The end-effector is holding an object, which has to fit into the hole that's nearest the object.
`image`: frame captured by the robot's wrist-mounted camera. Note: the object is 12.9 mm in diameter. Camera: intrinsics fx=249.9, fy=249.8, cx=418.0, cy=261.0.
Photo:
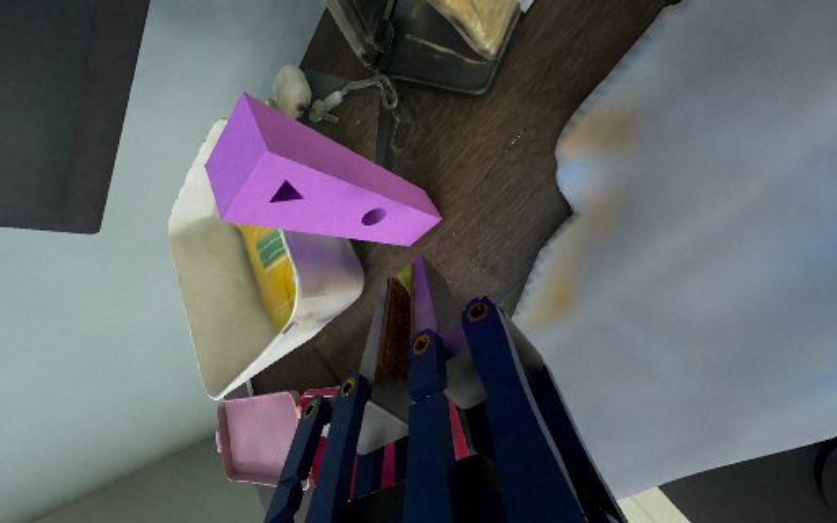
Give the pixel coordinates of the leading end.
[406, 268]
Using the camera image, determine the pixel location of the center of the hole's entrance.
[374, 217]
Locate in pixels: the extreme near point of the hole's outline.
[370, 210]
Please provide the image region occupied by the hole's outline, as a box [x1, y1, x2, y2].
[361, 208, 386, 225]
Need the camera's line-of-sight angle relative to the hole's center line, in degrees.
59°
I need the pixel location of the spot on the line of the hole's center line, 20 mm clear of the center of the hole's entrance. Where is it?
[388, 244]
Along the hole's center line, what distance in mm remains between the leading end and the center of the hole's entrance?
38 mm
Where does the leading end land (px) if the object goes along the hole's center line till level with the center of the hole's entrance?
[376, 213]
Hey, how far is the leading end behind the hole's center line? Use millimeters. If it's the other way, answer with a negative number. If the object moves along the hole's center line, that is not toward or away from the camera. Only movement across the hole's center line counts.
-3
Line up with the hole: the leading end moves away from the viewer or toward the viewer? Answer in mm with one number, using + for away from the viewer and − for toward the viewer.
3
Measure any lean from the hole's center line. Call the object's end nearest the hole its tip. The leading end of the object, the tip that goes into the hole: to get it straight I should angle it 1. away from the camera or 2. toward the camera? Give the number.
1
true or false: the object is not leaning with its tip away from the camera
true
